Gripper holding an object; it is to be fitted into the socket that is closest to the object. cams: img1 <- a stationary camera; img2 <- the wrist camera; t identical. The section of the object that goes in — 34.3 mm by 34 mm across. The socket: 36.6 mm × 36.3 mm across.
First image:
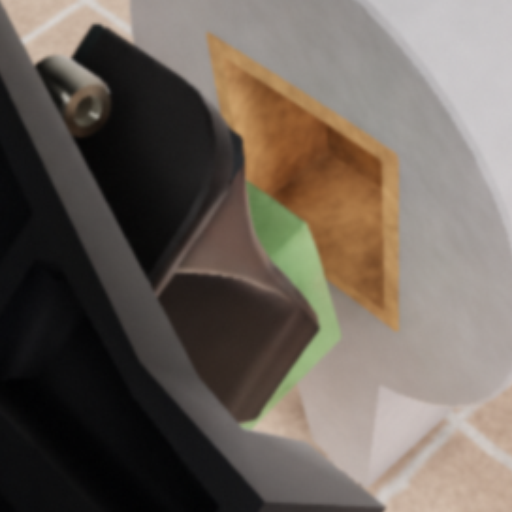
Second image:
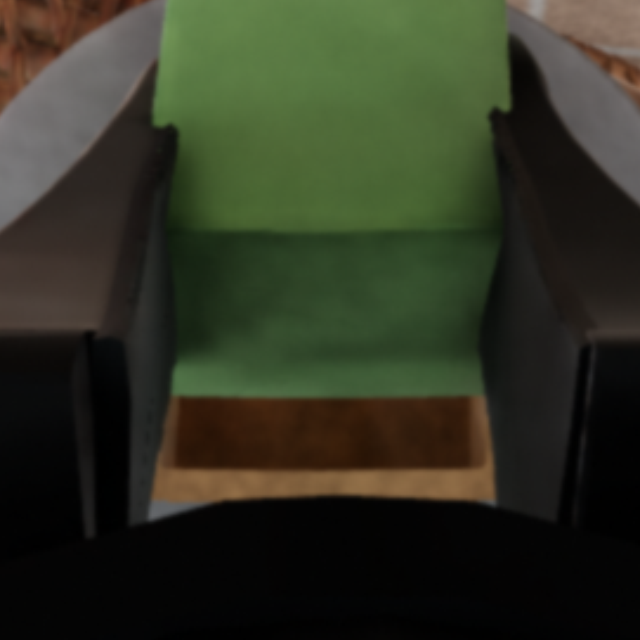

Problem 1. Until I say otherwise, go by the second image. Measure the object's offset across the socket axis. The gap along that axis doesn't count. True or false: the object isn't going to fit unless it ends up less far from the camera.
True
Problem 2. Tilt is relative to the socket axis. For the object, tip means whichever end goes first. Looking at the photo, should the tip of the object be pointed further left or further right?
It should be pointed further left.
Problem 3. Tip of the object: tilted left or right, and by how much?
Right by 2°
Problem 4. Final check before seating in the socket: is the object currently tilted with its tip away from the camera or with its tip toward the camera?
It is tilted with its tip 10° toward the camera.
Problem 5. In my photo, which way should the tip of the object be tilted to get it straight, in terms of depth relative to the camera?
Away from the camera
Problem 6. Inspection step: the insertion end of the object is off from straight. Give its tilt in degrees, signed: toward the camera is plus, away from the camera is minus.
10°
